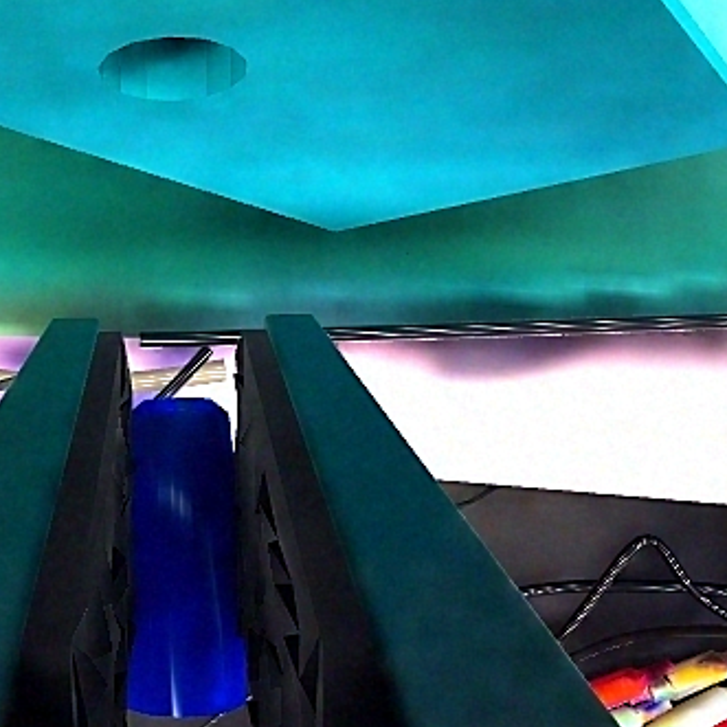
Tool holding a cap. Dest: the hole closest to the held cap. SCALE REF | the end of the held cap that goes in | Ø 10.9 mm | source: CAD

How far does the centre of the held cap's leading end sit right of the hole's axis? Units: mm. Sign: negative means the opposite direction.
-0.1

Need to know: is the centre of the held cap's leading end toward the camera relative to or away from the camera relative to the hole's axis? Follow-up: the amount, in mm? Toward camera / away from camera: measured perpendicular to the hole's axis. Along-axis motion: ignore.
Away, 7.3 mm

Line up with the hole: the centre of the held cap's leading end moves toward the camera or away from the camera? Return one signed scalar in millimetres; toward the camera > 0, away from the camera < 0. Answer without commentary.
7.3

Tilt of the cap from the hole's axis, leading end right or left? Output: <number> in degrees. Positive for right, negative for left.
0

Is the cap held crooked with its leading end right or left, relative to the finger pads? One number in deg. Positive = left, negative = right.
0

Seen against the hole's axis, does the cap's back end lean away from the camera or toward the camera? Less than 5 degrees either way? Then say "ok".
ok

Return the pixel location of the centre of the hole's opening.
[172, 71]

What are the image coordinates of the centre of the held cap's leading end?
[178, 399]

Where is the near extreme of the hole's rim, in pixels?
[172, 36]

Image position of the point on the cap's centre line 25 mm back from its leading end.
[183, 684]

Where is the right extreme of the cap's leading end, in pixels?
[230, 398]

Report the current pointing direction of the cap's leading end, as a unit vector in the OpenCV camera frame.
[-0.02, -1.00, 0.02]

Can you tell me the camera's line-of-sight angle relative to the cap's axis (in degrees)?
87 degrees

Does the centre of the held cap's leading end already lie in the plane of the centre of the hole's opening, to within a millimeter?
No

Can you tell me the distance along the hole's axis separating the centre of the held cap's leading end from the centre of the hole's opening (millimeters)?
26.2 mm

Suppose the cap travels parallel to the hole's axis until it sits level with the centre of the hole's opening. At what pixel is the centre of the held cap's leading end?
[171, 106]

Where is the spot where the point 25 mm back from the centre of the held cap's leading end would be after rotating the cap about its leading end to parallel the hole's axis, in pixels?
[184, 686]

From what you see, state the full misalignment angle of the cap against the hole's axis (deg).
1 degree
